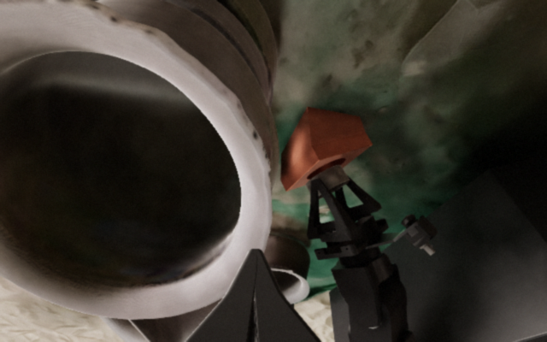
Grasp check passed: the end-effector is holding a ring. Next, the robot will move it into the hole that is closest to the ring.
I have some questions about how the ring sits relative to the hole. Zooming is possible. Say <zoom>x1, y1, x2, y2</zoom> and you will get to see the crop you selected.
<zoom>280, 140, 380, 240</zoom>
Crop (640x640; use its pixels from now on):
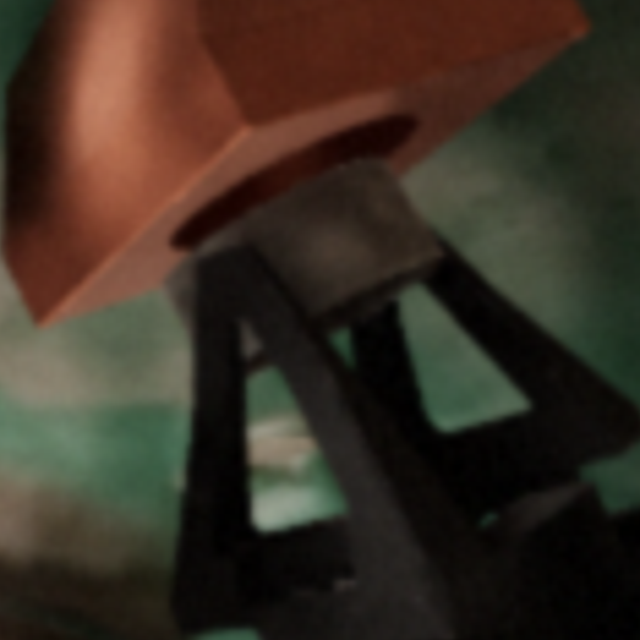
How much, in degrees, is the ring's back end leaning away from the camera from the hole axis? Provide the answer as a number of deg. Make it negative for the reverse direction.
+2
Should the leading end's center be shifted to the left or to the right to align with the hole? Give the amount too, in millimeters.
8 mm right
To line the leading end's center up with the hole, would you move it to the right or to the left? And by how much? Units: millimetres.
8 mm right
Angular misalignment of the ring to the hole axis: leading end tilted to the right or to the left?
left
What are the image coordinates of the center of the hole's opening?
(293, 185)
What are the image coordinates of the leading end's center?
(271, 223)
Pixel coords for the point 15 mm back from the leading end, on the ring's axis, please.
(305, 280)
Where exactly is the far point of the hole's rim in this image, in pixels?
(304, 208)
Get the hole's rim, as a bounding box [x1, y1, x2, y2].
[170, 114, 418, 250]
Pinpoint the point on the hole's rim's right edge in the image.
(418, 120)
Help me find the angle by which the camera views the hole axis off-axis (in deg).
78
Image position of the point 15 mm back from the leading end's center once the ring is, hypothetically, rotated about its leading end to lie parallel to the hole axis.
(302, 282)
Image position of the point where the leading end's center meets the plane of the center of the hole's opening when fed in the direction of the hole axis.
(260, 201)
